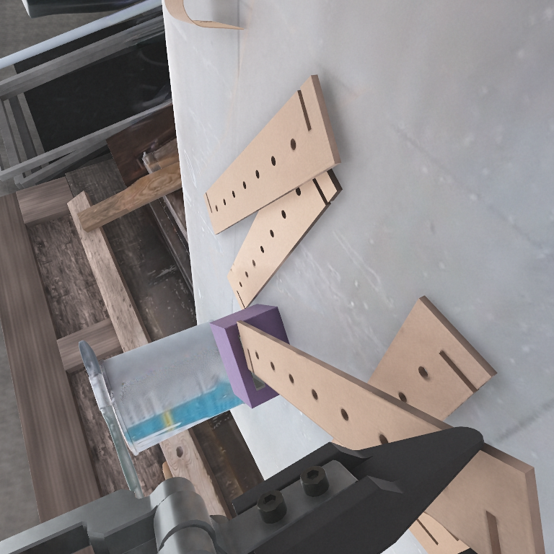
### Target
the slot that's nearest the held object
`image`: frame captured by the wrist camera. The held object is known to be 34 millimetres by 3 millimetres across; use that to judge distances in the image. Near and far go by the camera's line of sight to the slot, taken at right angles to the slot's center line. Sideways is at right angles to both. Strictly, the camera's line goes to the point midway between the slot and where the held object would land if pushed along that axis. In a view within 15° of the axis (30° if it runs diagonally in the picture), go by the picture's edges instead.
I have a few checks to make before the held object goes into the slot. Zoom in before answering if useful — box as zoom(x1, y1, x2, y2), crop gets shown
zoom(150, 260, 330, 440)
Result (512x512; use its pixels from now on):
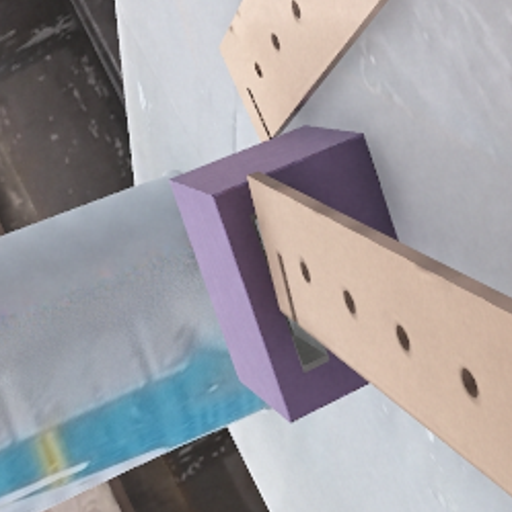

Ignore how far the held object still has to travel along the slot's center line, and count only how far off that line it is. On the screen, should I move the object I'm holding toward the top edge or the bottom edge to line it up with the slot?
bottom

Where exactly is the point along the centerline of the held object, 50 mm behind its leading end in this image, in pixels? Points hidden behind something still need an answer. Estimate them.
[353, 296]

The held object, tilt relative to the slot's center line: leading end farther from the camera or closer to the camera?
Closer

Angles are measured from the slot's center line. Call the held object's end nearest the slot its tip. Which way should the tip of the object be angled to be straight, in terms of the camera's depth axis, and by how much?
Away from the camera, 2°

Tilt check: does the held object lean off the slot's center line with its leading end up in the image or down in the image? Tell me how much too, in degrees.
Up, 4 degrees

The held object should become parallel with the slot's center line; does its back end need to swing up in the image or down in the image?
Up

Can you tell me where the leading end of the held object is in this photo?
[269, 241]

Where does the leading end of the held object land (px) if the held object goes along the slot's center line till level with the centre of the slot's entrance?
[267, 240]

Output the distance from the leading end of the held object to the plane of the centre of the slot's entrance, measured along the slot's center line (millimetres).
1.4 mm

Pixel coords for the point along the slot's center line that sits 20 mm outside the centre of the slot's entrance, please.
[320, 304]

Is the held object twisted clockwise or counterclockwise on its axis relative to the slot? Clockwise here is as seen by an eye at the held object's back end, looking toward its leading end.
Clockwise

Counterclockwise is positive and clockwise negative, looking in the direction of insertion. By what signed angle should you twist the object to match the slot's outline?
+4°

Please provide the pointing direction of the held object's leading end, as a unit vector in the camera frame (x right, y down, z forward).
[-0.40, -0.06, 0.91]

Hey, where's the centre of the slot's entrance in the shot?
[290, 288]

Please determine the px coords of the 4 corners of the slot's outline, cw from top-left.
[253, 221], [277, 210], [326, 354], [302, 366]

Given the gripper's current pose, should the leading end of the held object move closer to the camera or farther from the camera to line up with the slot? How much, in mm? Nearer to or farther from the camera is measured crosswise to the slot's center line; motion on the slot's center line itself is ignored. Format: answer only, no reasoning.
Farther, 10.4 mm

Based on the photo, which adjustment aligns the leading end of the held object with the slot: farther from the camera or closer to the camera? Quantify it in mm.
Farther, 10.4 mm

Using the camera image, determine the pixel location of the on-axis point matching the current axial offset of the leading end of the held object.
[292, 289]

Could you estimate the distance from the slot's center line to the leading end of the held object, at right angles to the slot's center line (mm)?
13.0 mm
